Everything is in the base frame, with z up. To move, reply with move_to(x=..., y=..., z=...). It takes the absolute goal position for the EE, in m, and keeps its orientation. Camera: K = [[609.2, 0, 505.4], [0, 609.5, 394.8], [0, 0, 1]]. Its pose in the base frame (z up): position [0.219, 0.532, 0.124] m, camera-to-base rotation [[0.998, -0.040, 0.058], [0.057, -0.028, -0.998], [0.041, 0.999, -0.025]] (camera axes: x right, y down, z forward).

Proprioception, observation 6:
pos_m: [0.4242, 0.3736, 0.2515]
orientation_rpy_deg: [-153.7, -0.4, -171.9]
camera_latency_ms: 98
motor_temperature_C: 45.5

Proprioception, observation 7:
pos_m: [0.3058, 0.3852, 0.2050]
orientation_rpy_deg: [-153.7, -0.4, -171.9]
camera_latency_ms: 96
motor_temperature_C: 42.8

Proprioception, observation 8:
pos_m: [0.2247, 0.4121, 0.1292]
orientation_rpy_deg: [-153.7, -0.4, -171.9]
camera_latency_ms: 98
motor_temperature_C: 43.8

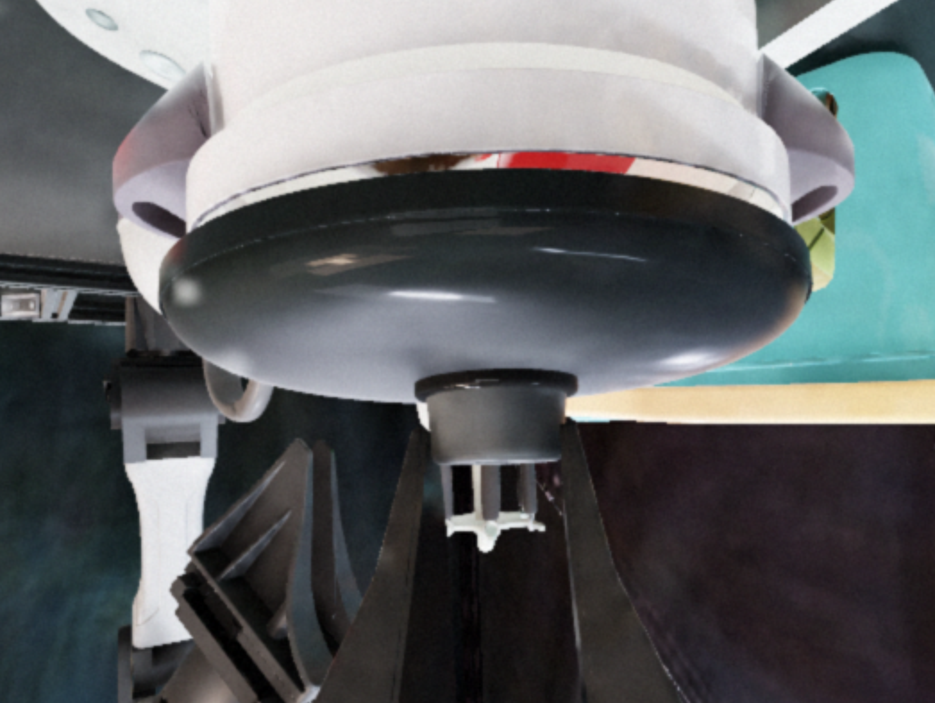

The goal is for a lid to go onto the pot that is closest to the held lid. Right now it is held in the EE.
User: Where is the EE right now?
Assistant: [0.2247, 0.4121, 0.1292]

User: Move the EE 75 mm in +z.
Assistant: move_to(x=0.2247, y=0.4121, z=0.2042)
